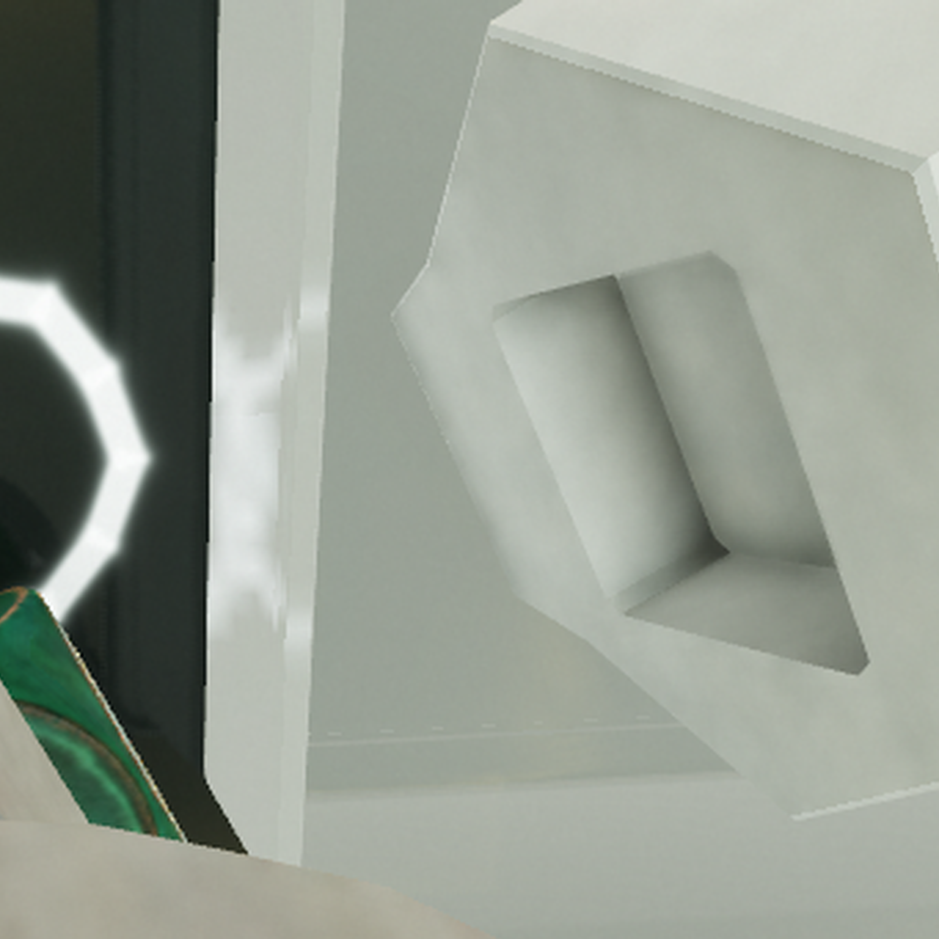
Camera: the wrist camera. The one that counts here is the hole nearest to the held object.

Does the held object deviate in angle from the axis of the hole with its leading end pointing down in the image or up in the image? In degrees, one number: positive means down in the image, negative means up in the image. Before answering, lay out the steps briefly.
Leading end at (121, 729)
10 mm back along its center line: (62, 764)
If it were straight, that would be at (62, 764)
The difference has a component of 0.1 px up in the image
At about 6.8 px/mm, that's 0.1 / 6.8 = 0.0 mm
Its rear end leans asin(0.0 / 10) = 0° that way
=> 0

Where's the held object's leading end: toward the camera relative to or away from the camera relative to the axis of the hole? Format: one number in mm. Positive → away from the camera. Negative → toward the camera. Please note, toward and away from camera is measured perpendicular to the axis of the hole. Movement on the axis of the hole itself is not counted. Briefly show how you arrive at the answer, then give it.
Leading end at (121, 729), hole at (656, 471)
Gap along the axis ≈ 77.0 mm
Pushed straight in, it lands at (611, 441)
Its miss has a component of 22.9 px away from the camera
Scale that way ≈ 3.96 px/mm
Offset = 22.9 / 3.96 = 5.8 mm
=> 5.8

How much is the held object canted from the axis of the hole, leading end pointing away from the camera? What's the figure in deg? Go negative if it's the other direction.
0

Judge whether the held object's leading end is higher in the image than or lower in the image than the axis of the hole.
higher
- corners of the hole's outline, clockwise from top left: (483, 306), (727, 244), (877, 682), (611, 612)
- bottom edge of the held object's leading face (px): (207, 875)
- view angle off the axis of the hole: 63°
